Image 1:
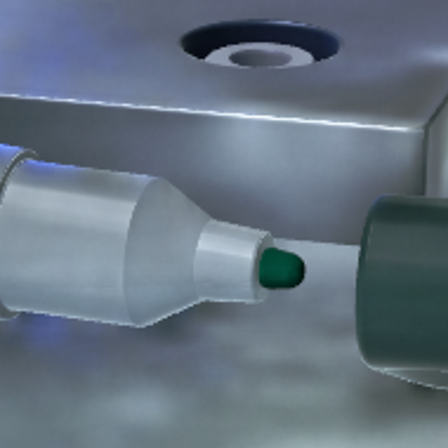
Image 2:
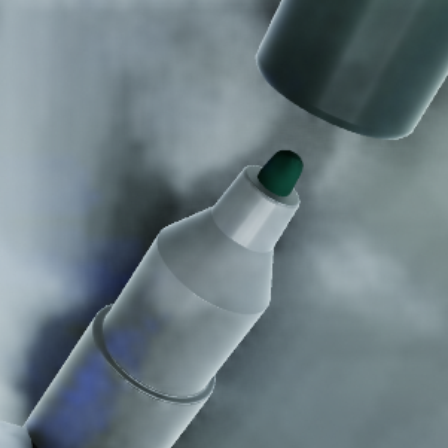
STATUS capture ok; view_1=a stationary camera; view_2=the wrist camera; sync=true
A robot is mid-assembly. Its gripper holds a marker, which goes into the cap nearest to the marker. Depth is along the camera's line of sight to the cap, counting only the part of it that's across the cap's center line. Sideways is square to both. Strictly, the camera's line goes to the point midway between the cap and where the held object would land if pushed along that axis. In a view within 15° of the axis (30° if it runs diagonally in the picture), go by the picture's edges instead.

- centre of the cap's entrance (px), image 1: (373, 280)
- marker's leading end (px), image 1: (303, 272)
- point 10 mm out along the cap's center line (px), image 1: (273, 273)
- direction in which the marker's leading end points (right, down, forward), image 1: [0.92, 0.13, -0.36]
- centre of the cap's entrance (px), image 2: (332, 94)
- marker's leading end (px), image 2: (294, 154)
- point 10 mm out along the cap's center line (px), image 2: (286, 180)
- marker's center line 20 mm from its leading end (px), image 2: (196, 292)
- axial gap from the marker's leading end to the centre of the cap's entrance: 7.0 mm
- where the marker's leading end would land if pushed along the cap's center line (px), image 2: (327, 92)
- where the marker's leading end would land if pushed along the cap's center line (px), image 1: (374, 277)
